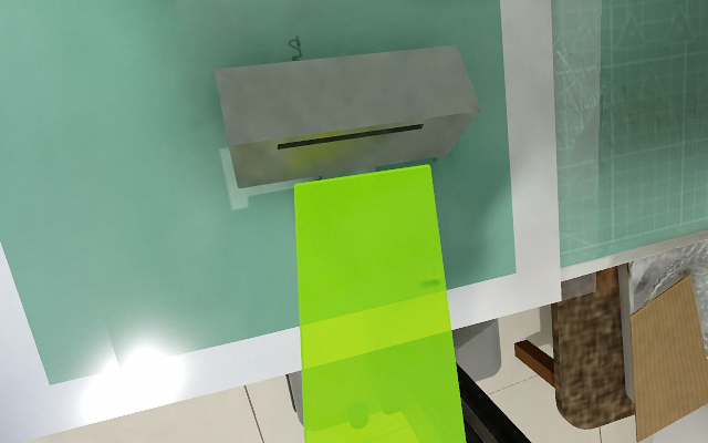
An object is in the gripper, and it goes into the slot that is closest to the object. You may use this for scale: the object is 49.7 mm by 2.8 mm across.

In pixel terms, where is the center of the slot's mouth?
(353, 136)
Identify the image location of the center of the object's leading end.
(360, 175)
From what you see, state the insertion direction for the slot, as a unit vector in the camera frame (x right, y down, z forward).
[-0.24, -0.93, 0.29]
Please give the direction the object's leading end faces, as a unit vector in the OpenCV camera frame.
[-0.07, -0.96, 0.26]
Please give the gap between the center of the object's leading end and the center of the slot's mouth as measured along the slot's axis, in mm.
8 mm
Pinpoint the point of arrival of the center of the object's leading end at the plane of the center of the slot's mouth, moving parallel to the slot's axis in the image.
(355, 155)
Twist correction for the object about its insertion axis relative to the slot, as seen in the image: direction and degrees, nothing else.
clockwise 21°
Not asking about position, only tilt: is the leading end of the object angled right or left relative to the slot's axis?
Right
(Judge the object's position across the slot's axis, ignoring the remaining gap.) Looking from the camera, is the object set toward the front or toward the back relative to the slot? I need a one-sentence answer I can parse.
It is set toward the back.
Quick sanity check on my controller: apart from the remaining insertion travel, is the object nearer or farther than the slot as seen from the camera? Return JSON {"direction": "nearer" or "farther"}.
{"direction": "farther"}
